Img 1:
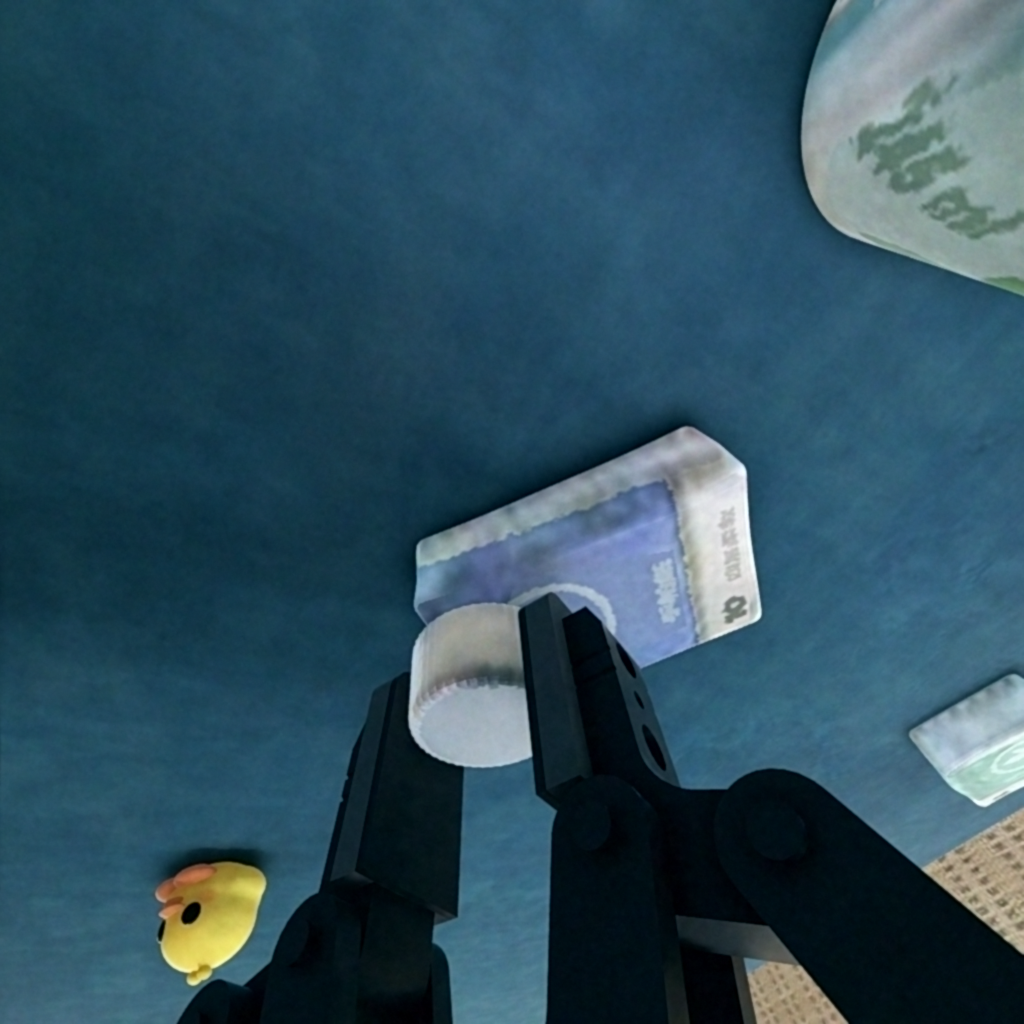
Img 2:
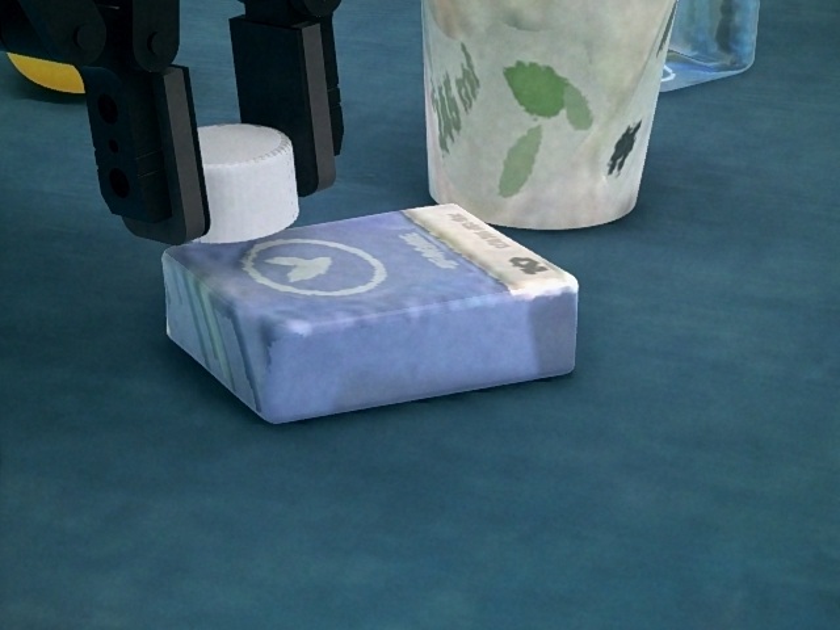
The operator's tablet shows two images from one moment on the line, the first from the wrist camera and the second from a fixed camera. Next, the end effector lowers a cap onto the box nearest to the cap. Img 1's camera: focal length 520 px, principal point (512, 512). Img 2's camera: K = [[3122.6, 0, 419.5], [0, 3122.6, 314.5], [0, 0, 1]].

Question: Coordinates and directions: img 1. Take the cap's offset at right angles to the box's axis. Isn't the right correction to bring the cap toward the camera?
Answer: No

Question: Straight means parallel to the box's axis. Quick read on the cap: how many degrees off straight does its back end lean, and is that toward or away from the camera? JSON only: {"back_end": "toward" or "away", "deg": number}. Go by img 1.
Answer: {"back_end": "toward", "deg": 2.0}

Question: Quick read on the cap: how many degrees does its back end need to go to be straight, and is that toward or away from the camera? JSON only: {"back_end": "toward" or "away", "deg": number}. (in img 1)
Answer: {"back_end": "away", "deg": 2.0}

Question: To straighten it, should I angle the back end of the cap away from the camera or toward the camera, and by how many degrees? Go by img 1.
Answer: Away from the camera, 2.0 degrees

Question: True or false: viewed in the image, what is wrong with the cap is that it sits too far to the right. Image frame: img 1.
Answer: False

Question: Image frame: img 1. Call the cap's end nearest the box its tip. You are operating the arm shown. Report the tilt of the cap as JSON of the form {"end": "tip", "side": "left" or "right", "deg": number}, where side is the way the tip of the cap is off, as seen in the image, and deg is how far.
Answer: {"end": "tip", "side": "right", "deg": 5.9}

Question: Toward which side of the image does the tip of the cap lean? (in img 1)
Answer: Right
